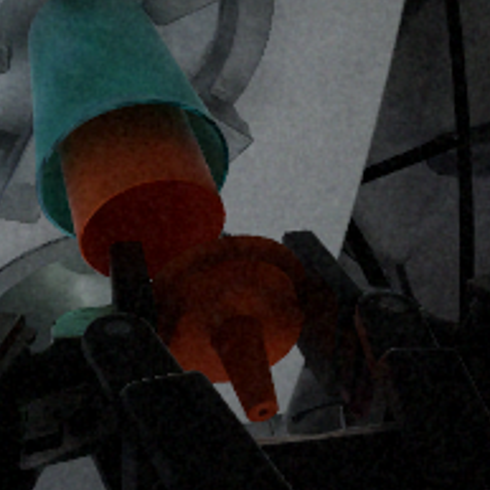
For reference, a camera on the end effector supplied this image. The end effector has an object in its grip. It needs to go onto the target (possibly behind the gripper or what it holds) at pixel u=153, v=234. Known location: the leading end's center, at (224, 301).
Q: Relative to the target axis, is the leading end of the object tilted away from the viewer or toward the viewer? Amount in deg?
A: Away, 9 deg

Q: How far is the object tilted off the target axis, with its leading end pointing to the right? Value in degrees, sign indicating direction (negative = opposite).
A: 0

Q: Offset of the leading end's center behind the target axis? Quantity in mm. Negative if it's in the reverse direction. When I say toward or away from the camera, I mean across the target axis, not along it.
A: -0.7

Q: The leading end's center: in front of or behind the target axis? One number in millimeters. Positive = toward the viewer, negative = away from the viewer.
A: 0.7

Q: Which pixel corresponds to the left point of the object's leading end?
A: (143, 327)

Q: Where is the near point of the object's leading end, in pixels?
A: (206, 239)

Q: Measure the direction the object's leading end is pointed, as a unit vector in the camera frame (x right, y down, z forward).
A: [-0.08, -0.57, 0.82]

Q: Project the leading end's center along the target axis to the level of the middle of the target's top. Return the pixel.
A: (195, 218)

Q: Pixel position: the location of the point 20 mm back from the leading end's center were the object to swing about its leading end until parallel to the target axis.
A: (251, 381)
